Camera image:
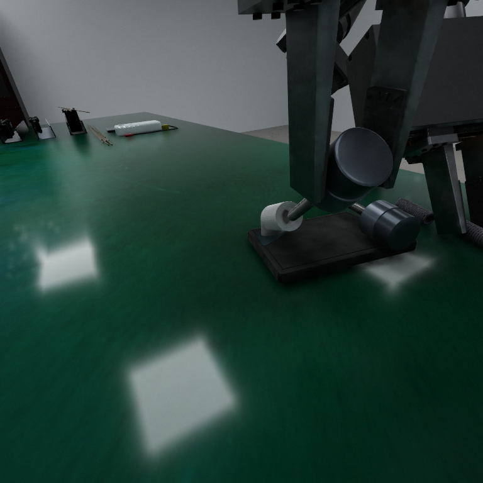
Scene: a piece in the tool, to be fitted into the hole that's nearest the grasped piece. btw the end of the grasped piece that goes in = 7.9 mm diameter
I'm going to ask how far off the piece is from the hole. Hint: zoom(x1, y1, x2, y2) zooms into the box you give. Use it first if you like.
zoom(240, 160, 340, 260)
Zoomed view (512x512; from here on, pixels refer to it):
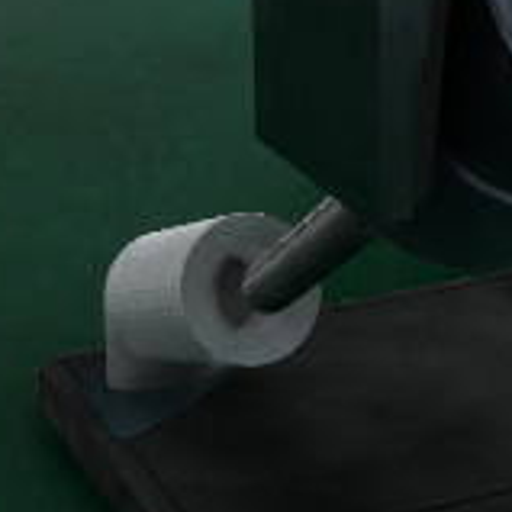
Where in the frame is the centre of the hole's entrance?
(251, 289)
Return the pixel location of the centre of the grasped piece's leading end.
(267, 288)
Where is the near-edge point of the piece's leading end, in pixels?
(242, 290)
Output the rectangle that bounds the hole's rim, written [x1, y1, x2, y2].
[210, 246, 291, 333]
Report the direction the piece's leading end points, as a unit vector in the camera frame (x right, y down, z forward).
[-0.18, 0.21, 0.96]
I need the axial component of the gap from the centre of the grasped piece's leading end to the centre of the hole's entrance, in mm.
6.1 mm
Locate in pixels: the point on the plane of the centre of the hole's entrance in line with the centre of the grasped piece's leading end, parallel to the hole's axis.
(251, 289)
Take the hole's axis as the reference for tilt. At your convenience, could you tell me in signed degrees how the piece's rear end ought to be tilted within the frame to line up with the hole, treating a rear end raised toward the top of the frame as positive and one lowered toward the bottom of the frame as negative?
-15°
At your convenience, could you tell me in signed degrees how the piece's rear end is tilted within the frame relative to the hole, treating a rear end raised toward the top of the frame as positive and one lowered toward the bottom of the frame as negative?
+15°
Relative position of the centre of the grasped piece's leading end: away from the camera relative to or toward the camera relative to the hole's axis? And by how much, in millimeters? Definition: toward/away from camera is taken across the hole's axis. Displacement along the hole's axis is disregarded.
0.0 mm
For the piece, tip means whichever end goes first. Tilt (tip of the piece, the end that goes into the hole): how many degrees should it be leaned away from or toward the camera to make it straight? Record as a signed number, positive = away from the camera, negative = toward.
-2°
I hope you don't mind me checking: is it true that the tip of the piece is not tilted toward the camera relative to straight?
Yes
